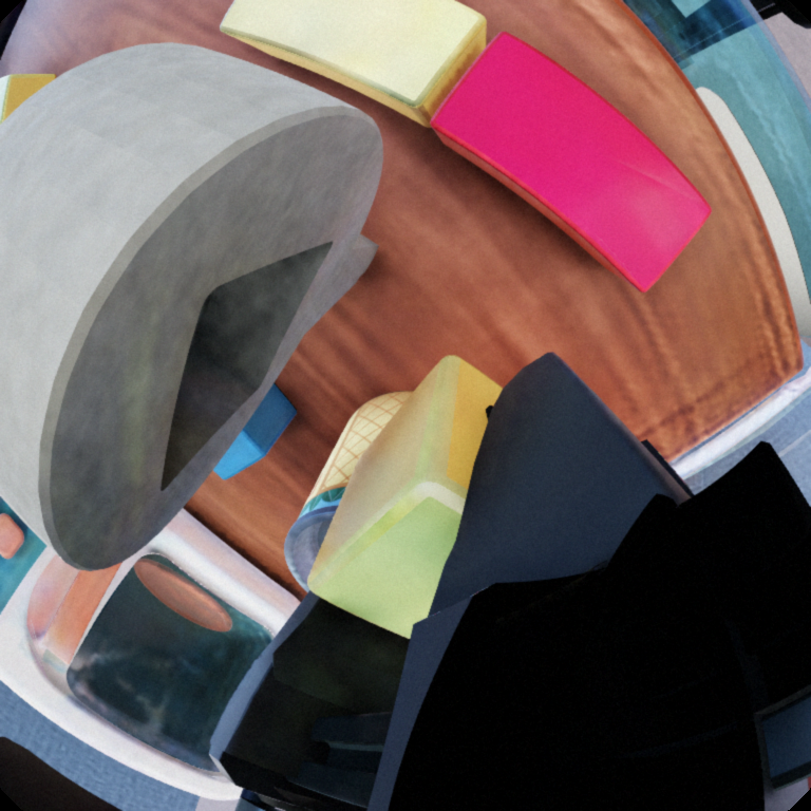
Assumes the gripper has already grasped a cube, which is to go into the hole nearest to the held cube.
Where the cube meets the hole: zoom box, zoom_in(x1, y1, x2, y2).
zoom_in(0, 160, 500, 660)
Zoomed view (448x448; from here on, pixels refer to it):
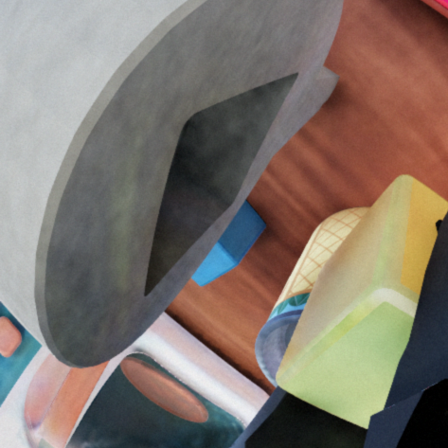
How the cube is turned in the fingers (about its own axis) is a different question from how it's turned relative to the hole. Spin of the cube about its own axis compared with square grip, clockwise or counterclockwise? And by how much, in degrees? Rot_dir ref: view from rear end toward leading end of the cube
clockwise, 1°
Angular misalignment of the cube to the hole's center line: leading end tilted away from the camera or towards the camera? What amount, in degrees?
towards, 1°
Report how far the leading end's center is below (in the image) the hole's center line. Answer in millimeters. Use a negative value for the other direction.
2.5
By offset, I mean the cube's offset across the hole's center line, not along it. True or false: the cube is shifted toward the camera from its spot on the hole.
True
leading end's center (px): [337, 273]
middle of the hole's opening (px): [219, 176]
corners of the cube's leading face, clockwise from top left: [402, 165], [379, 283], [268, 385], [318, 268]
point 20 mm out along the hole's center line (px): [320, 244]
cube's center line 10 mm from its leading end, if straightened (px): [390, 305]
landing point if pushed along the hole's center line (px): [205, 186]
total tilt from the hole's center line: 1°
